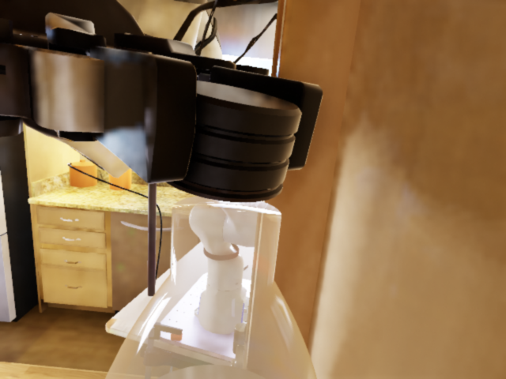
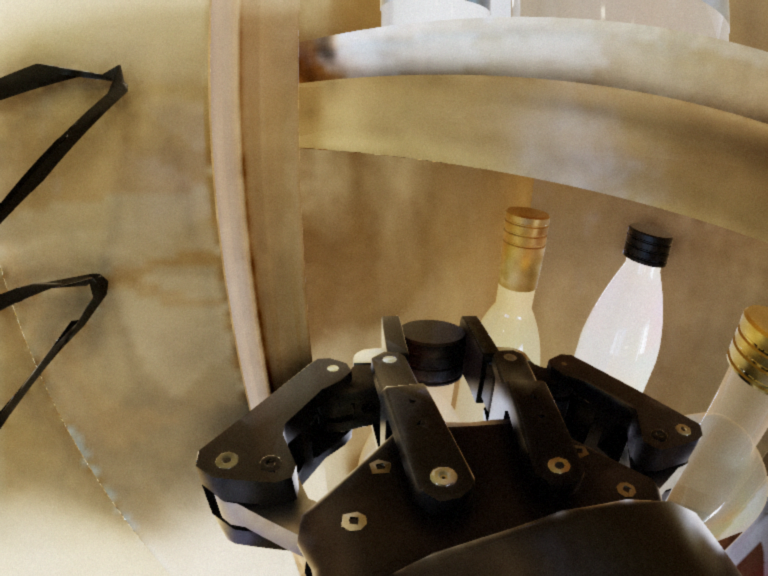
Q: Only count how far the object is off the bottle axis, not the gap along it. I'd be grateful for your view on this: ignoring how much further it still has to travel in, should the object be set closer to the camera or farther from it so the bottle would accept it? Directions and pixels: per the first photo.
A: closer
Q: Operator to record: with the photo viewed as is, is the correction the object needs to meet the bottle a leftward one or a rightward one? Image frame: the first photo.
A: Rightward
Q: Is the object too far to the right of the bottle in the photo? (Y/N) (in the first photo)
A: N
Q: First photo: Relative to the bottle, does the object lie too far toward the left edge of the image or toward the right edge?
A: It lies too far toward the left edge.
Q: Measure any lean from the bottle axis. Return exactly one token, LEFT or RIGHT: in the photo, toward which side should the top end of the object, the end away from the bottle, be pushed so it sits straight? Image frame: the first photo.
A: LEFT
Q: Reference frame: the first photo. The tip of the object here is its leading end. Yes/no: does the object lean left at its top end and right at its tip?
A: no
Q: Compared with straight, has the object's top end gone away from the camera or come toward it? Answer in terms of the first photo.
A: Toward
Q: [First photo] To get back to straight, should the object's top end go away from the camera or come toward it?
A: Away
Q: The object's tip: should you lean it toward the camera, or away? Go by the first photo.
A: toward
